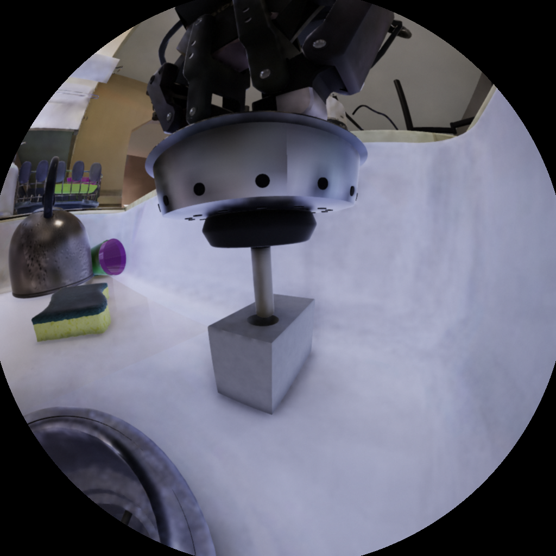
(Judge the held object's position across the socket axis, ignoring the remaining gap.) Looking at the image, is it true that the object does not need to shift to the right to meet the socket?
Yes
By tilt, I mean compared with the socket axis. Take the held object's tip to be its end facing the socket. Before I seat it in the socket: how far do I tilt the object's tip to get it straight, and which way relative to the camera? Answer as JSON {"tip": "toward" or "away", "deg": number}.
{"tip": "toward", "deg": 4.9}
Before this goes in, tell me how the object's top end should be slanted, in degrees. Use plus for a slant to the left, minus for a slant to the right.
-3.7°
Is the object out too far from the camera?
Yes
